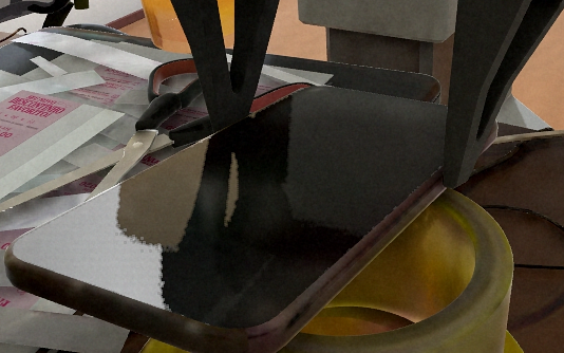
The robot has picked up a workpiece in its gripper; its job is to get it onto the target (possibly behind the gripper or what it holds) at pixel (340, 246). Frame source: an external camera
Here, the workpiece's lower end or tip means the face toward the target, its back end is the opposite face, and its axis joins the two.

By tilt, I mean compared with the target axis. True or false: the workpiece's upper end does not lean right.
false
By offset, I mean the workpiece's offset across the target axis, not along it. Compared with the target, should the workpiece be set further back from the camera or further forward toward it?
Further forward
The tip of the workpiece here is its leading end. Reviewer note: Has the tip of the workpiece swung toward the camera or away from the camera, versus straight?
The tip has swung 6° toward the camera.
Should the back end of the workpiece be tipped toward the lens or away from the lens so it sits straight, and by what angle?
Toward the lens, 6°
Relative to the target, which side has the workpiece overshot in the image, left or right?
Left
